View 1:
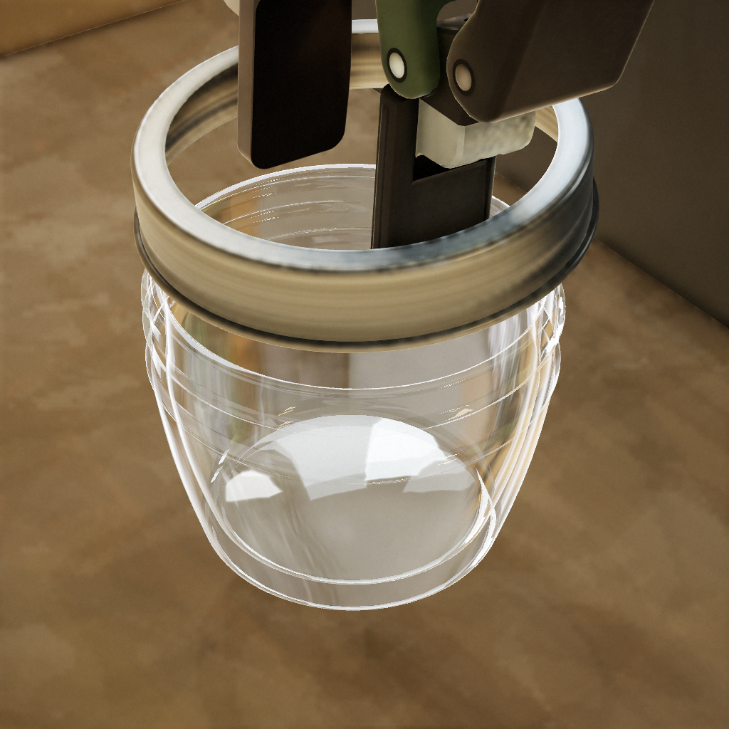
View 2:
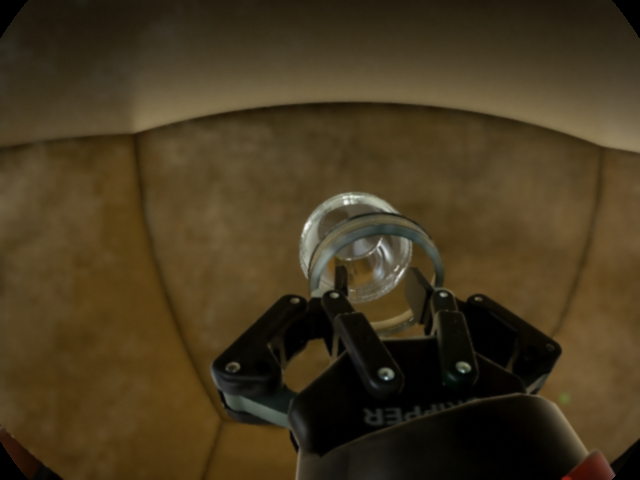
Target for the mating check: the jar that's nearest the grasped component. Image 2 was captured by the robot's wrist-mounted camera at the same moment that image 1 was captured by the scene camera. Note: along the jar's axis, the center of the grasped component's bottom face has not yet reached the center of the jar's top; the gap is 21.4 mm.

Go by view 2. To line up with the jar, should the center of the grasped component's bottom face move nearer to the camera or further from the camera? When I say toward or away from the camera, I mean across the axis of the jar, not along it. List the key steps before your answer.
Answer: View 2: leading end at [374, 274], jar at [357, 255]
View 1: leading end at [365, 208], jar at [354, 269]
Let g be the gap along the axis, d the offset away from view 2's camera, and s the offset to the right in view 2
s ≈ 8.2 mm
In view 2 it looks 15.1 mm out along the axis: 0.42 g + 0.91 d - 0.05 s = 15.1
In view 1 it looks 11.7 mm out along the axis: 0.83 g - 0.45 d - 0.34 s = 11.7
Solving: g = 21.4 mm, d = 7.2 mm
Answer: nearer

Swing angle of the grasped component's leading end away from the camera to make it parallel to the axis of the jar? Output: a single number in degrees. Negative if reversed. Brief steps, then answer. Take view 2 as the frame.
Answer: If it were straight, the grasped component would be seen about 30° from end-on
It's seen about 34° from end-on
Its rear end leans 34 - 30 = 4° further from the camera, so its leading end points nearer to the camera
Answer: 4

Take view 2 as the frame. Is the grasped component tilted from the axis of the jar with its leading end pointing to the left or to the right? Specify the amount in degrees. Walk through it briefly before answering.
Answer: Leading end at [374, 274]
10 mm back along its center line: [377, 283]
If it were straight, that would be at [377, 282]
The difference has a component of 0.4 px to the left
At about 1.59 px/mm, that's 0.4 / 1.59 = 0.3 mm
Its rear end leans asin(0.3 / 10) = 2° that way, so its leading end points to the right
Answer: right, 2°
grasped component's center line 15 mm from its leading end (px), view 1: [361, 142]
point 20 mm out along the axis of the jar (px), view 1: [355, 184]
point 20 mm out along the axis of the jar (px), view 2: [360, 268]
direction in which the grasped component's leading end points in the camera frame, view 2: [0.04, -0.42, 0.91]
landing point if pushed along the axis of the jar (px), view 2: [370, 261]
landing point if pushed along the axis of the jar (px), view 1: [364, 300]

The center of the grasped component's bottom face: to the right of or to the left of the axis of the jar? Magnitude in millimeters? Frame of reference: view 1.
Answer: right, 2.1 mm

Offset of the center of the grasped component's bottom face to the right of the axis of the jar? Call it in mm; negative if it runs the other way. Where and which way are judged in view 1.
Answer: 2.1
